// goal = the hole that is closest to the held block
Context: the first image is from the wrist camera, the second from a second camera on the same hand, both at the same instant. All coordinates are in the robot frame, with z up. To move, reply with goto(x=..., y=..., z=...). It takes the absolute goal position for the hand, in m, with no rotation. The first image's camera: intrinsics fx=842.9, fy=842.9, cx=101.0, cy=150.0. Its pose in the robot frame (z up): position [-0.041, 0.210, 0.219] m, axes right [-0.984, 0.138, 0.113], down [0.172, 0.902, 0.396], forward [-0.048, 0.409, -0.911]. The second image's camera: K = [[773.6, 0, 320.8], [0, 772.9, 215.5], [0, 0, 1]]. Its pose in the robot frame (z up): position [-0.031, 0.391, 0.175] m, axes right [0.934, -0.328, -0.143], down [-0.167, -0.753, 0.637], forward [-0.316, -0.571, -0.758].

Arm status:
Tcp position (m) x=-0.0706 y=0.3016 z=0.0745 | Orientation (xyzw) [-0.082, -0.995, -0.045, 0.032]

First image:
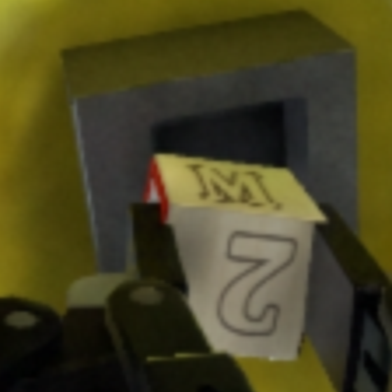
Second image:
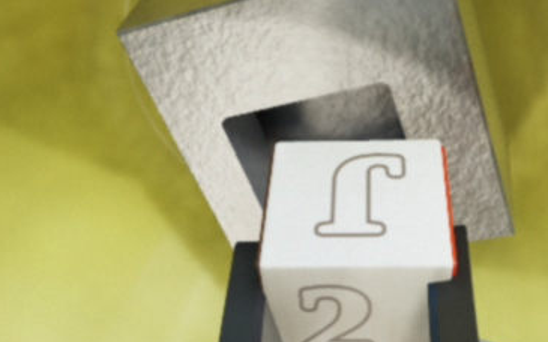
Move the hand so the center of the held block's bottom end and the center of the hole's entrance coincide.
goto(x=-0.0801, y=0.2992, z=0.0593)
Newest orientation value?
[-0.082, -0.995, -0.045, 0.032]
